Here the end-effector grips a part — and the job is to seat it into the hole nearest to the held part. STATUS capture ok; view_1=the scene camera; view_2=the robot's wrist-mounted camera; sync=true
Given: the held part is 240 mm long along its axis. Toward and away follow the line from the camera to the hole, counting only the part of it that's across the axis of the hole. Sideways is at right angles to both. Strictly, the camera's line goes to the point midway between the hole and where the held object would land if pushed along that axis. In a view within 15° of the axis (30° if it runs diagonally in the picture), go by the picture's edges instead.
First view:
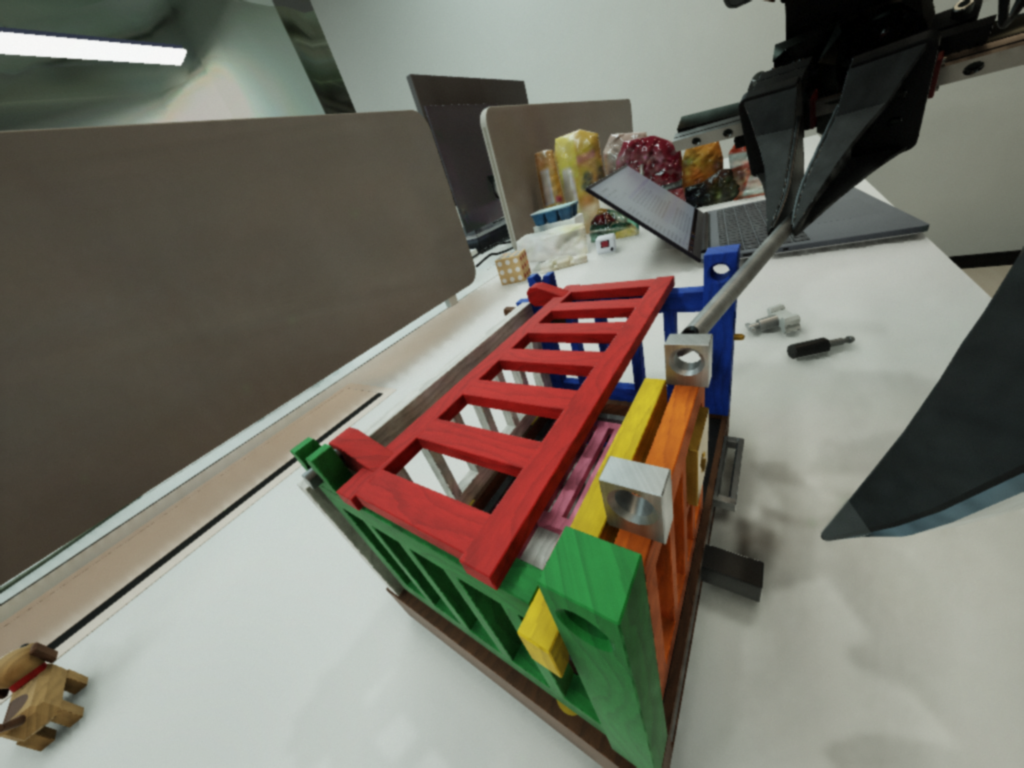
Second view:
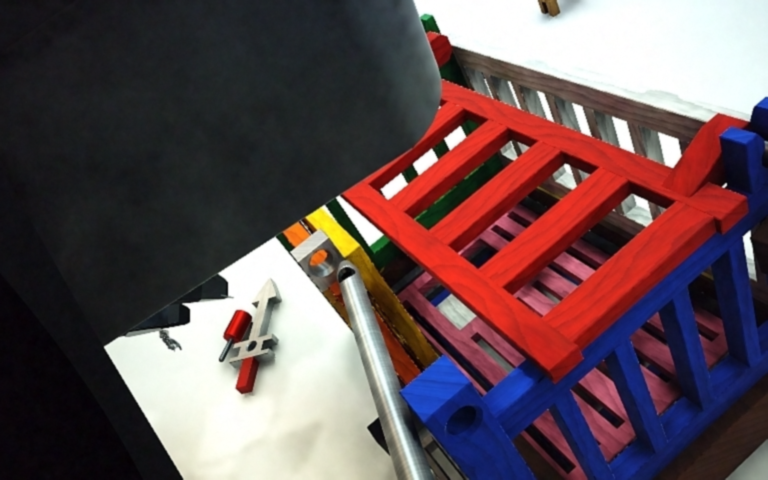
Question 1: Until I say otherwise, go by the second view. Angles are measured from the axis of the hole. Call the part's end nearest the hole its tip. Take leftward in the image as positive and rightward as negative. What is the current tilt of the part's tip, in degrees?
-14°

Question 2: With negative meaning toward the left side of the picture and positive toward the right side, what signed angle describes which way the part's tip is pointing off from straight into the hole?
+14°

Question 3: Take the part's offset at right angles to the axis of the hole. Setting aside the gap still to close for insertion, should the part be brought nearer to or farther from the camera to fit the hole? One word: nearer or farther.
nearer

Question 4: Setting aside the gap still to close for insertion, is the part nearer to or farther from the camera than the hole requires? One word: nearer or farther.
farther

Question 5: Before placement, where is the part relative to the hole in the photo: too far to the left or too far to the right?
It's too far to the right.

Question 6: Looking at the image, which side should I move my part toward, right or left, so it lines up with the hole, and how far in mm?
Left, 5.0 mm
